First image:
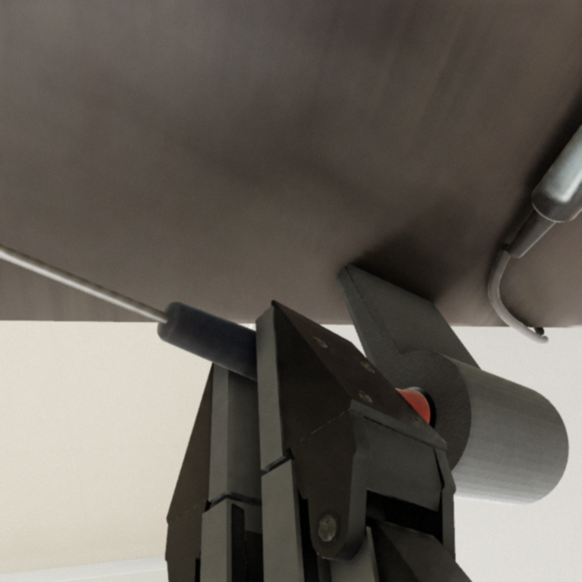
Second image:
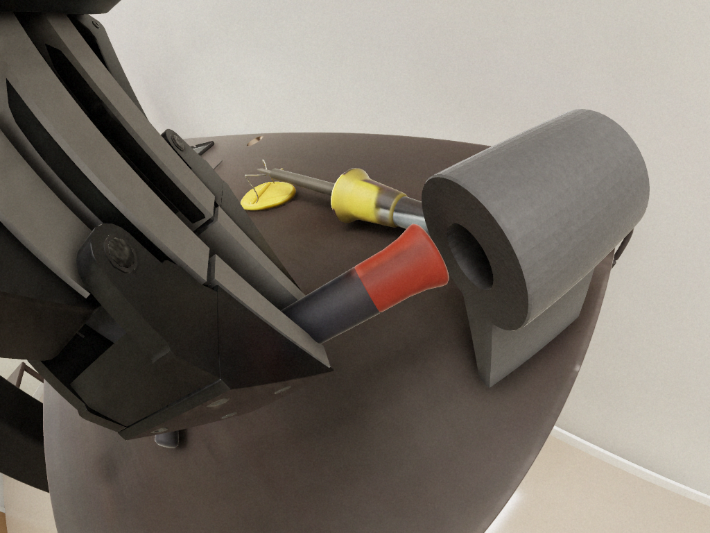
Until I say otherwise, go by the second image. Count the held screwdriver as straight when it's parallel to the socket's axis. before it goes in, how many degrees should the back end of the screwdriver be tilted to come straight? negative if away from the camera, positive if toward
+5°
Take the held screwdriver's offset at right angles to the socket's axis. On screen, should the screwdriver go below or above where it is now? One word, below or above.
below
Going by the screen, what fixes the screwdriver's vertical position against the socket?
Bring it lower
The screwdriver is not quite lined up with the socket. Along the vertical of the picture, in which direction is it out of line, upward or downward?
Upward
